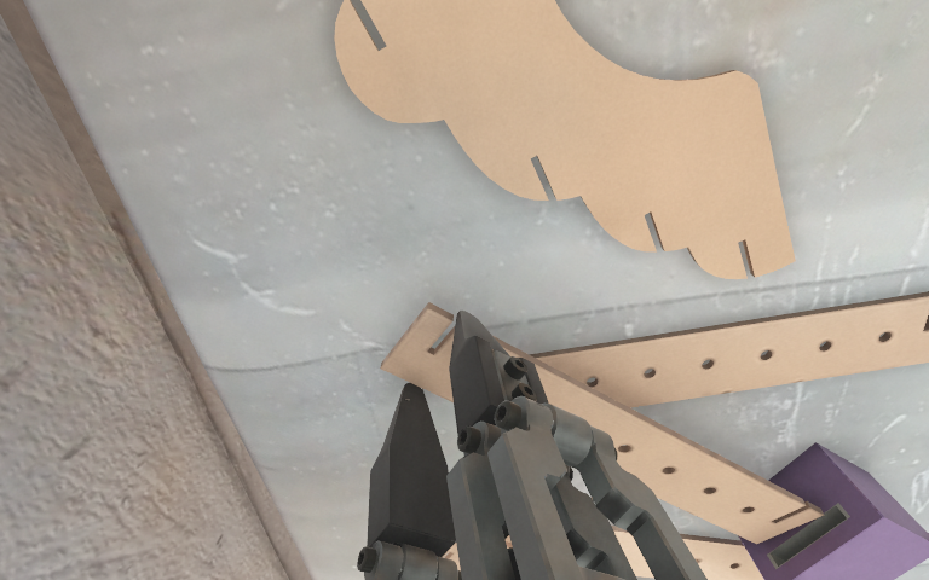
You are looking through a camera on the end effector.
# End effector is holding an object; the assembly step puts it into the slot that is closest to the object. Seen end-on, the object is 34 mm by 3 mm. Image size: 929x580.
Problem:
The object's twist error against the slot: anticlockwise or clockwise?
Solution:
The twist error is clockwise.
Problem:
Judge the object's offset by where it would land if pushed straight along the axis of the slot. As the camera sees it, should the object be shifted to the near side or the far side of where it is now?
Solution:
the near side
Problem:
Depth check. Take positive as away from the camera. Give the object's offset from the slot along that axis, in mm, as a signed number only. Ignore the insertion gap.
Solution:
+6.4
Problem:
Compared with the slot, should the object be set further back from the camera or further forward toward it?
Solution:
Further forward
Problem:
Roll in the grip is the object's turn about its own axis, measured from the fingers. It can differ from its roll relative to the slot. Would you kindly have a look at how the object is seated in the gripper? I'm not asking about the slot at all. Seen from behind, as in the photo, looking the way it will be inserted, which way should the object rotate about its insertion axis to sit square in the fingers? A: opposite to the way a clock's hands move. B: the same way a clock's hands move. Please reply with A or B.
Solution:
A
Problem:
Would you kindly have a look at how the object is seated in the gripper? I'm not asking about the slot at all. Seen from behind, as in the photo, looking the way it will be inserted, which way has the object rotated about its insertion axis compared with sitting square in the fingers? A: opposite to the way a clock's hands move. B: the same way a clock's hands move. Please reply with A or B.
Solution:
B
